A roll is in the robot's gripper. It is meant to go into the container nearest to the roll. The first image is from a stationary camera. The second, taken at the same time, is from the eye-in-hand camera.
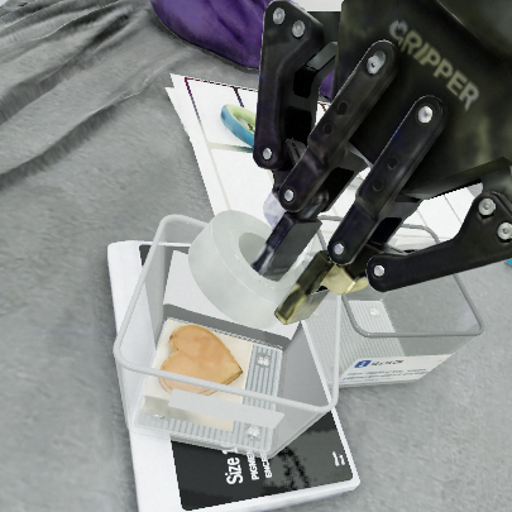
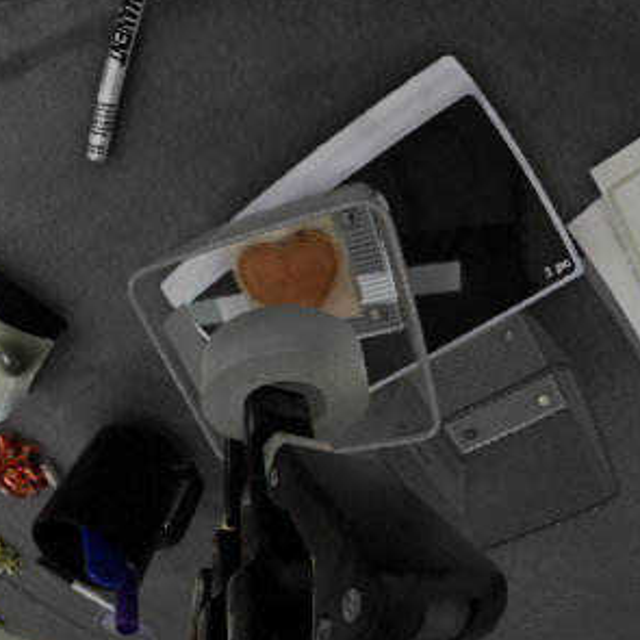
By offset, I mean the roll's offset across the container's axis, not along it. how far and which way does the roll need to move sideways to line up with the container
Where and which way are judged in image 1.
7 mm right
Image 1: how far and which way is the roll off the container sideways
7 mm left
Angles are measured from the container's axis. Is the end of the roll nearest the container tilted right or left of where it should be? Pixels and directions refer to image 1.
left
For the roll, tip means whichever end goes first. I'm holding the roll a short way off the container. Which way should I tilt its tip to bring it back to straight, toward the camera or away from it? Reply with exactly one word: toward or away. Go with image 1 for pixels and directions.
away
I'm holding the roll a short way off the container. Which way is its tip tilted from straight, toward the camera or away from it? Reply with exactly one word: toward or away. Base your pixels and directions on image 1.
toward
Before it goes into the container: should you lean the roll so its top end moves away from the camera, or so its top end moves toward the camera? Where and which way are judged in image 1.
toward
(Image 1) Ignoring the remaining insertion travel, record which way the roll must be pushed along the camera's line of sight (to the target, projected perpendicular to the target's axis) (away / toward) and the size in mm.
Toward, 2 mm
